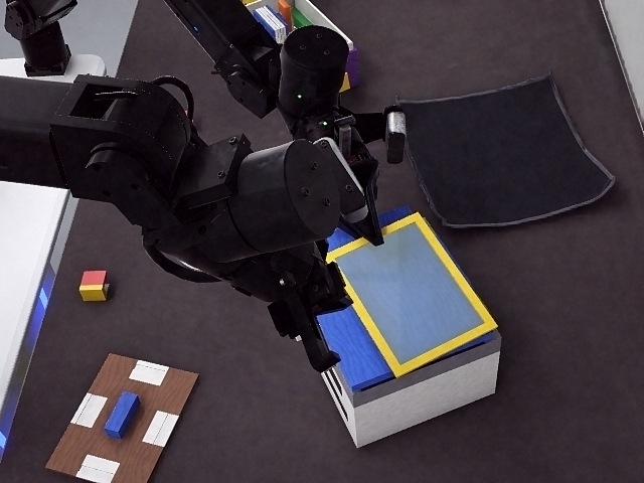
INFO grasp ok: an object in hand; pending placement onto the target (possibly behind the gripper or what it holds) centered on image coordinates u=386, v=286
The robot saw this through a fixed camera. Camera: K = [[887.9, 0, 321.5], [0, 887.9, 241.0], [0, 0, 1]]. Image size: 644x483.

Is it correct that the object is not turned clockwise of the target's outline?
Yes

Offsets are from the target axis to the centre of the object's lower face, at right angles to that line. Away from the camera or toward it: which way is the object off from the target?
toward

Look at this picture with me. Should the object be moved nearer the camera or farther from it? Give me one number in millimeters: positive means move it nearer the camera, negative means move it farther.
-20.9 mm

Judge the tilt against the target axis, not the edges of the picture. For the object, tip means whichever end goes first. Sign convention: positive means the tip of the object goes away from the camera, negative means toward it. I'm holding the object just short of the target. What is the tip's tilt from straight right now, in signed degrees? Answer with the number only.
10.5

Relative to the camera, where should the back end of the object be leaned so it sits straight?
Away from the camera

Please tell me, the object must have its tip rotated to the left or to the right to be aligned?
To the right.

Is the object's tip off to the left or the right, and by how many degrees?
The left, 3.8°

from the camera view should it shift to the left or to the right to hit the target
to the left

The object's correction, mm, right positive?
-20.2 mm

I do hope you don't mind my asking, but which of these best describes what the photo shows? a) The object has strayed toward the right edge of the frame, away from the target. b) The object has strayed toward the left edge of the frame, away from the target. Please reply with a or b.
a
